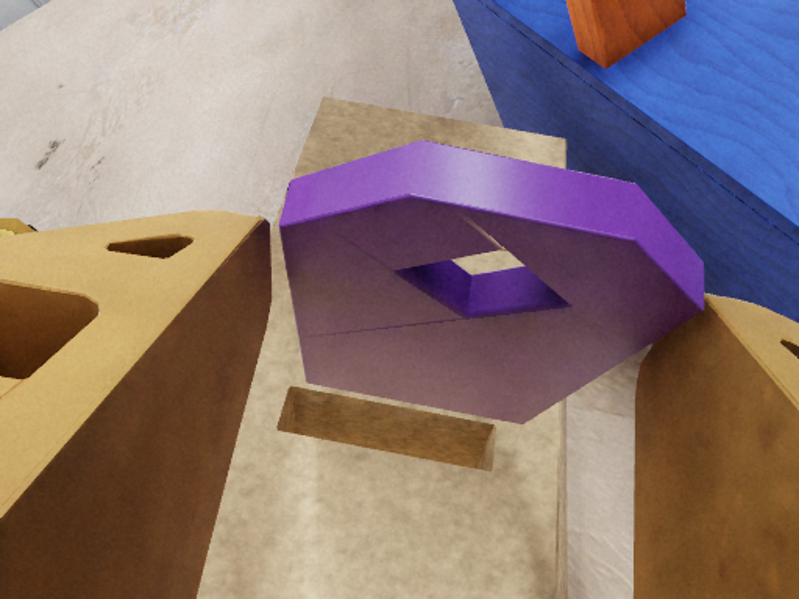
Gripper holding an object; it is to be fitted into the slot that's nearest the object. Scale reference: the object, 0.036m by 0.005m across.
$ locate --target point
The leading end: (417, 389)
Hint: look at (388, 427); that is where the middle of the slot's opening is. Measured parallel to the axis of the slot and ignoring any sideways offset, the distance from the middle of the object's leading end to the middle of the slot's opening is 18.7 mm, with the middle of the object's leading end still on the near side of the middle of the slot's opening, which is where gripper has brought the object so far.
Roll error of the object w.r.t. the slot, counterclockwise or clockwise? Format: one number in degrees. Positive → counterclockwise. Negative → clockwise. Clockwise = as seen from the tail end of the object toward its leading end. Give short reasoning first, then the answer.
Across its leading end, its midline runs from (308, 368) to (525, 410)
Matched to the slot, that would run from (309, 366) to (525, 412)
So it's rolled about 1° counterclockwise
Answer: 1

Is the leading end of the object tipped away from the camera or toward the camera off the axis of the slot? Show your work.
If it were straight, the object would be seen about 28° from end-on
It's seen about 15° from end-on
Its tail end leans 28 - 15 = 13° toward the camera, so its leading end points away from the camera
Answer: Away

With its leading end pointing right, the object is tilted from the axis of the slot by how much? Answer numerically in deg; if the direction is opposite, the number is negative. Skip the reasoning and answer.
-3

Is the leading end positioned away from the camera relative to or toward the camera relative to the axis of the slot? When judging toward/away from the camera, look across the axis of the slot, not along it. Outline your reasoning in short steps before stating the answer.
Leading end at (417, 389), slot at (388, 427)
Gap along the axis ≈ 18.7 mm
Pushed straight in, it lands at (407, 436)
Its miss has a component of 4.6 px toward the camera
Scale that way ≈ 4.98 px/mm
Offset = 4.6 / 4.98 = 0.9 mm
Answer: Toward

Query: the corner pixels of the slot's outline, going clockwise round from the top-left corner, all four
(289, 385), (496, 424), (492, 472), (275, 430)

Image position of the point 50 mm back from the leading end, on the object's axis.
(485, 263)

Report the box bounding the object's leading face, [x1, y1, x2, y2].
[305, 353, 527, 425]

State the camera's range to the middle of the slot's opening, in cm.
12.2 cm

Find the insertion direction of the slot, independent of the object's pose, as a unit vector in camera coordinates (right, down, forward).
[-0.08, 0.58, 0.81]

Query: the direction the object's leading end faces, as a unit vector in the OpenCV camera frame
[-0.10, 0.36, 0.93]
